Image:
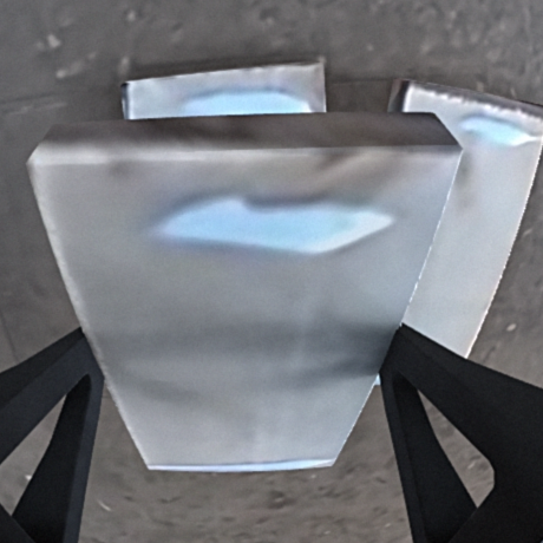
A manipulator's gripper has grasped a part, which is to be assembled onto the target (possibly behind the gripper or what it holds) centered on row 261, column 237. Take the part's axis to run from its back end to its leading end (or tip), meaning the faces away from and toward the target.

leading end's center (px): (239, 348)

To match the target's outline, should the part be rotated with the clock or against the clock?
against
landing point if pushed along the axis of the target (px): (237, 256)

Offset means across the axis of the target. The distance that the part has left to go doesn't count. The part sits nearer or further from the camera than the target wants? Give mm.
Nearer, 2.4 mm.

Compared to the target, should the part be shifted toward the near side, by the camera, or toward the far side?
Toward the far side, 2.4 mm.
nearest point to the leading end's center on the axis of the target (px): (238, 354)

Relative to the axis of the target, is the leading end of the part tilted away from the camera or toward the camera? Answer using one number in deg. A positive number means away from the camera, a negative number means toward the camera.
-16.9

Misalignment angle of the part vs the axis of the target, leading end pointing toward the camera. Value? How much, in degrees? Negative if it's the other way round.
16.9
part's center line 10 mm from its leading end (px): (239, 376)

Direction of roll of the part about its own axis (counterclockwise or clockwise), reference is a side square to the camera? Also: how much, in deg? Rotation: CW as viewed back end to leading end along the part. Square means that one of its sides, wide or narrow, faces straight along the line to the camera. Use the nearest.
clockwise, 0.4°
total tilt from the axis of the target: 17.0°
